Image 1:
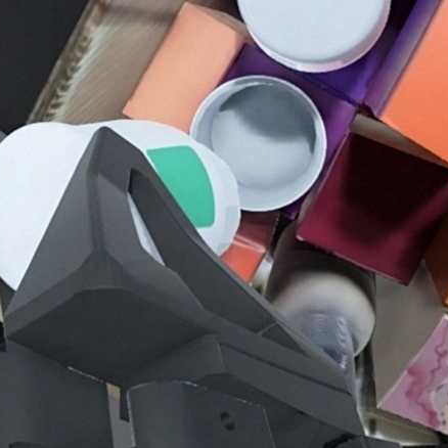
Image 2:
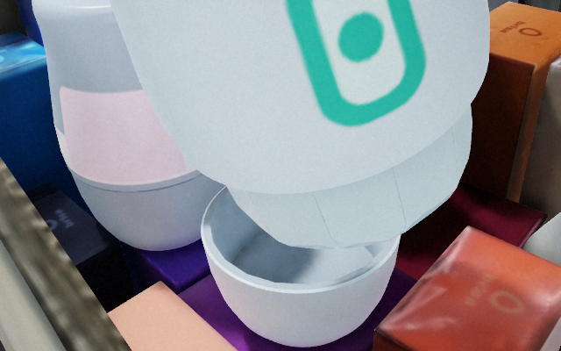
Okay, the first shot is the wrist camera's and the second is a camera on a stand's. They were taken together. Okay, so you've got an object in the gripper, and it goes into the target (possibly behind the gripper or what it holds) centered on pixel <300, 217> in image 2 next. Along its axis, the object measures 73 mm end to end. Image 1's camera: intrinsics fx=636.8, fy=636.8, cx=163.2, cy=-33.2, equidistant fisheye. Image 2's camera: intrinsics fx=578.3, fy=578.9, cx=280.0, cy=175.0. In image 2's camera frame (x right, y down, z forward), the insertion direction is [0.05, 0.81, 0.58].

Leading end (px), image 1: [178, 206]
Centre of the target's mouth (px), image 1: [256, 144]
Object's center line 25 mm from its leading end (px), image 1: [139, 208]
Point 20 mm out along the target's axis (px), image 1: [249, 152]
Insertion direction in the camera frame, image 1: [0.27, 0.12, 0.96]
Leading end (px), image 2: [346, 154]
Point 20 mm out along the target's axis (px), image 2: [297, 155]
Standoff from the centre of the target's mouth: 36.7 mm
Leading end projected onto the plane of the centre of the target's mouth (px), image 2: [344, 286]
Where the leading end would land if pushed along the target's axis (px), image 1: [201, 183]
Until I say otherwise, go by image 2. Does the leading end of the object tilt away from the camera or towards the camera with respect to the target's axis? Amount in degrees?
12° away
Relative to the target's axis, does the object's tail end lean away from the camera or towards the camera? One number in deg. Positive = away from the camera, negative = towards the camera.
-12
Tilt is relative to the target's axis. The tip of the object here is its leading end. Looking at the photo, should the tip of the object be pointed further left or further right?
It should be pointed further left.
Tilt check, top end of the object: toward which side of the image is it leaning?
Left
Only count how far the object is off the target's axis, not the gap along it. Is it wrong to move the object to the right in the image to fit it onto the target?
Yes
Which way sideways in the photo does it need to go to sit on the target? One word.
left
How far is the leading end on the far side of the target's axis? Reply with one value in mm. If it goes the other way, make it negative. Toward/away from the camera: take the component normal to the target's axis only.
-24.9
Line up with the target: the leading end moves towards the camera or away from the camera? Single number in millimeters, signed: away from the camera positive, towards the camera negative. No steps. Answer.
24.9
